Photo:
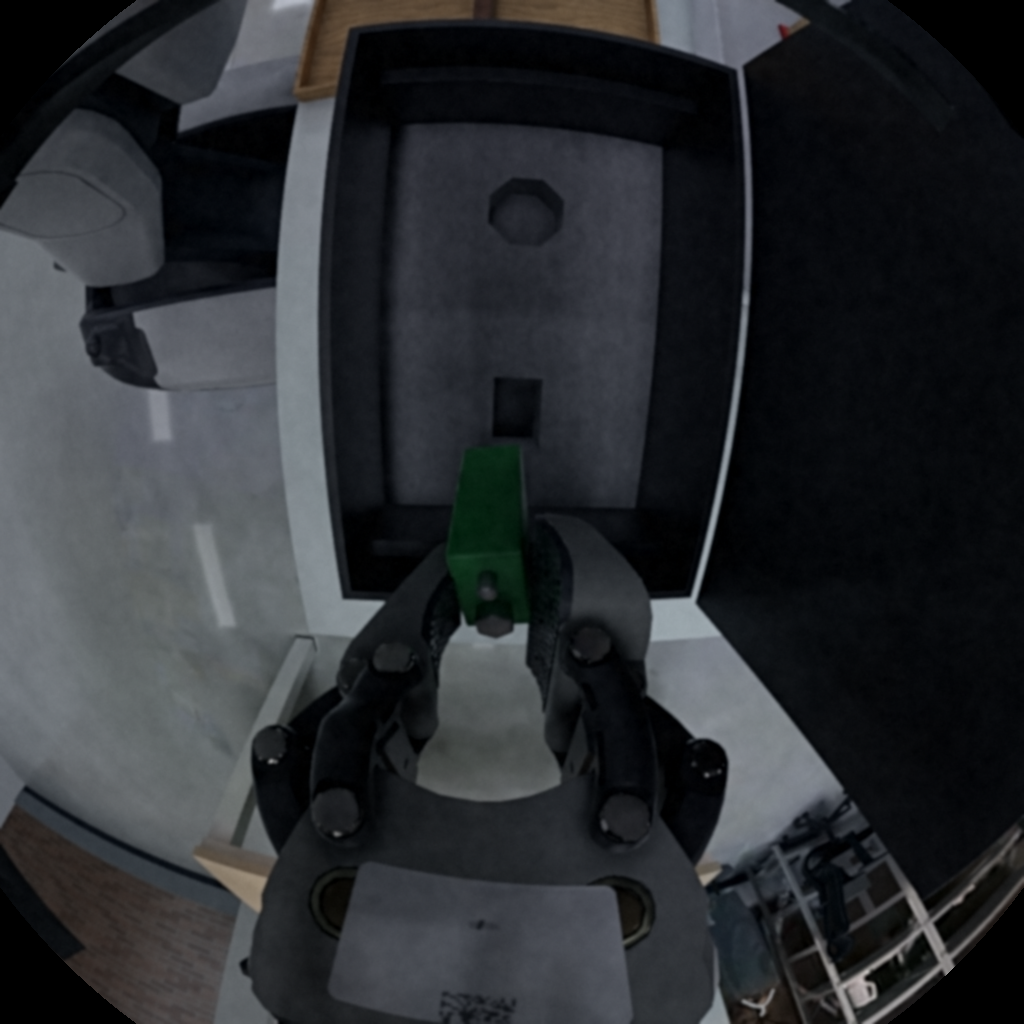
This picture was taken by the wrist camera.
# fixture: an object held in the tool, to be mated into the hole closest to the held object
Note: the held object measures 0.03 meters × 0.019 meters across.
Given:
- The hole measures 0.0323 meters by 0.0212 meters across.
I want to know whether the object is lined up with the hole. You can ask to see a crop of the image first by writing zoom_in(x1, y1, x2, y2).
zoom_in(390, 310, 790, 710)
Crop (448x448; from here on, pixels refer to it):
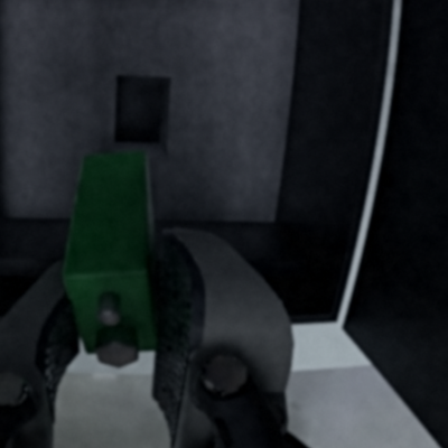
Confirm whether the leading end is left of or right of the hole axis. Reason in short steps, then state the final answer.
Leading end at (119, 192), hole at (141, 116)
Gap along the axis ≈ 45.4 mm
Pushed straight in, it lands at (115, 156)
Its miss has a component of 26.3 px left
Scale that way ≈ 2.55 px/mm
Offset = 26.3 / 2.55 = 10.3 mm
Final answer: left
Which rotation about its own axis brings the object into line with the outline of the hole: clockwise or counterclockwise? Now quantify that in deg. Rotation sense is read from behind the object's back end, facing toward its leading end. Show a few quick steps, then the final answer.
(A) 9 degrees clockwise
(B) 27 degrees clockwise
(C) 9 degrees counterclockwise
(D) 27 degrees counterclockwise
Across its leading end, its midline runs from (89, 195) to (150, 190)
Matched to the hole, that would run from (89, 191) to (150, 194)
So it's rolled about 9° counterclockwise
Final answer: A
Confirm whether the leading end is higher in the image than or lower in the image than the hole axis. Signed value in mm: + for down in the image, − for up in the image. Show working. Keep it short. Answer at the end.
Leading end at (119, 192), hole at (141, 116)
Gap along the axis ≈ 45.4 mm
Pushed straight in, it lands at (115, 156)
Its miss has a component of 39.1 px down in the image
Scale that way ≈ 2.48 px/mm
Offset = 39.1 / 2.48 = 15.8 mm
Final answer: 15.8
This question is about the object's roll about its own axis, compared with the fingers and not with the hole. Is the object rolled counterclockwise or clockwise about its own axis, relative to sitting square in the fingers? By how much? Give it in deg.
counterclockwise, 7 degrees
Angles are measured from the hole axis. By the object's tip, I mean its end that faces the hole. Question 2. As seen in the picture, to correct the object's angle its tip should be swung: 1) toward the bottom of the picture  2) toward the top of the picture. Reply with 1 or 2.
1
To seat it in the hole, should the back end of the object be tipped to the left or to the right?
right
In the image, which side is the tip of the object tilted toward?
Right
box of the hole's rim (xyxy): [113, 74, 171, 157]
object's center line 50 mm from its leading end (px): (113, 318)
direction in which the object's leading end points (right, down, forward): [0.00, -0.64, 0.77]
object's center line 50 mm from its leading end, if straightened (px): (128, 267)
